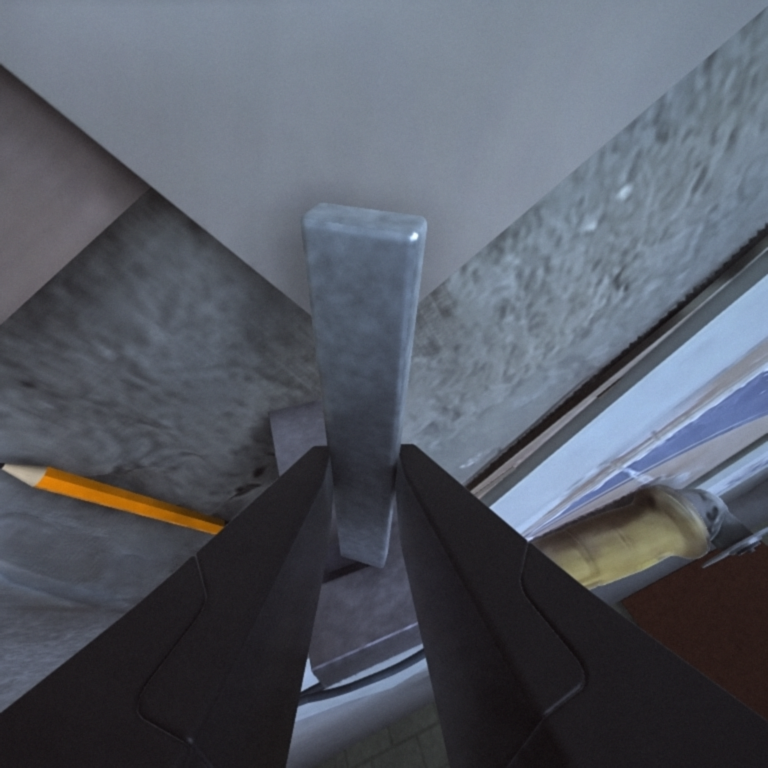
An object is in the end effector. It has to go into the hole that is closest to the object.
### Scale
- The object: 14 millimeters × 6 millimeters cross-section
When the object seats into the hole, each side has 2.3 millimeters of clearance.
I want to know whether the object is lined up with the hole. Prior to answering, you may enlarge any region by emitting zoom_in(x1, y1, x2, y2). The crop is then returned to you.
zoom_in(250, 400, 460, 610)
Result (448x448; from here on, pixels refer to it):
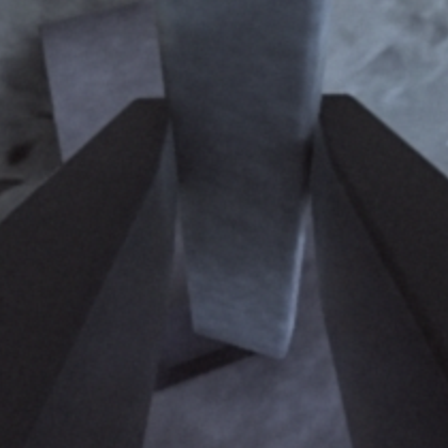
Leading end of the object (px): (243, 327)
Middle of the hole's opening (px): (201, 334)
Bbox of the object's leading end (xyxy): [191, 293, 295, 363]
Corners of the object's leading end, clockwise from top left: (205, 293), (295, 320), (284, 363), (191, 333)
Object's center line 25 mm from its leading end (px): (243, 249)
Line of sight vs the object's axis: 20 degrees
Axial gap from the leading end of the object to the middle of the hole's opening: 2.2 mm
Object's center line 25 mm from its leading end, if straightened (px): (238, 246)
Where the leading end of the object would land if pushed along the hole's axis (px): (244, 333)
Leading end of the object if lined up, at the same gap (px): (200, 328)
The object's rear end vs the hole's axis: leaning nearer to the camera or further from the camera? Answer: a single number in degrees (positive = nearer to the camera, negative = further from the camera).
+1
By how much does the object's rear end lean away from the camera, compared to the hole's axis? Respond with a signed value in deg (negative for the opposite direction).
-1
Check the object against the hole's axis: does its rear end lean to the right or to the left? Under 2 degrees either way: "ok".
ok
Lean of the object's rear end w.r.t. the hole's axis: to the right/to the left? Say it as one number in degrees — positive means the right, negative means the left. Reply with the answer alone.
+1
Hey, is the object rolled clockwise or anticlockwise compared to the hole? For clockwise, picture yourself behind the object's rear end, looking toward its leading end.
Clockwise
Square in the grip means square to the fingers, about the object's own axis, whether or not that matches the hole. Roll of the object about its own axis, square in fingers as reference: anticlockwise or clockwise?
Clockwise
